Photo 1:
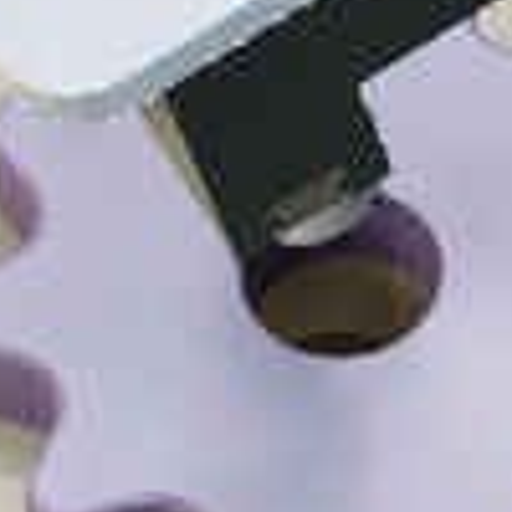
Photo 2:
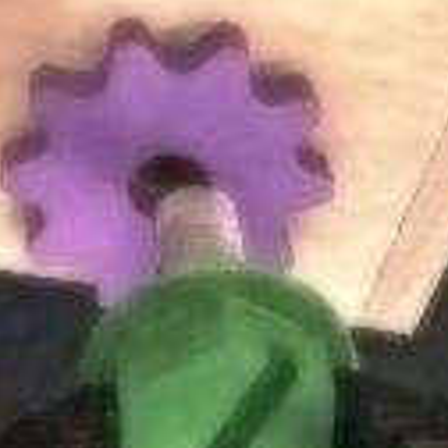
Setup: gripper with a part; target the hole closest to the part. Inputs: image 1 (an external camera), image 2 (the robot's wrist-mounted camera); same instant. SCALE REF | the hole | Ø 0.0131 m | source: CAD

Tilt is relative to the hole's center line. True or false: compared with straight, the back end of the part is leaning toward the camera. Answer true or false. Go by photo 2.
true
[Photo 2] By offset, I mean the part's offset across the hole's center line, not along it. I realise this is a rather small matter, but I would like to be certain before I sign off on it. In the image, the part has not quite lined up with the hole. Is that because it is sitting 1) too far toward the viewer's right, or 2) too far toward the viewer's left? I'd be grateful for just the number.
1
